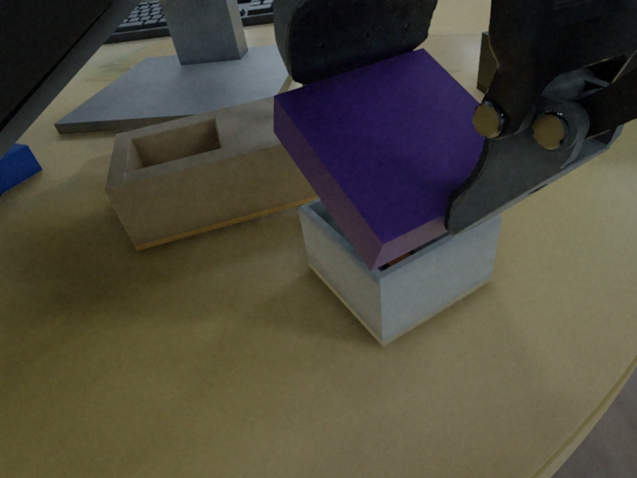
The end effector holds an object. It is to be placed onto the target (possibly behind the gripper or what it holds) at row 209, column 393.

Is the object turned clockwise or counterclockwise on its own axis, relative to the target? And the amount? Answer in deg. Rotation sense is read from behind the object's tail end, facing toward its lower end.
0°
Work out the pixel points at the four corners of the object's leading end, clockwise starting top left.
(272, 131), (410, 83), (517, 195), (370, 271)
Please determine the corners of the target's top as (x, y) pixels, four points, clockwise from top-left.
(297, 205), (403, 158), (502, 213), (379, 281)
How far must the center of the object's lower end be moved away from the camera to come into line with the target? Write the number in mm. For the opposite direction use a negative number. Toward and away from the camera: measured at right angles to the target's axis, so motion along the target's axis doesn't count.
0.2
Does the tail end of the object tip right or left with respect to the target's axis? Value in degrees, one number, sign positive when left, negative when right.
-15
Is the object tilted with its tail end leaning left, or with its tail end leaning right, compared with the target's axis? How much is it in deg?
right, 15°
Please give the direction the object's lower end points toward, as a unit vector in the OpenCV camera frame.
[-0.10, 0.50, 0.86]
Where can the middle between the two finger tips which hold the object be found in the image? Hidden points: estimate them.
(393, 157)
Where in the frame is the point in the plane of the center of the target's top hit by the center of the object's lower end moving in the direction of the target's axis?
(394, 209)
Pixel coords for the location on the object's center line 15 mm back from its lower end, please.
(404, 134)
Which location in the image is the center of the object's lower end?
(393, 163)
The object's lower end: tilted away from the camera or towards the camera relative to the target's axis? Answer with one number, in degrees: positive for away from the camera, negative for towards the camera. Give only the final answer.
19
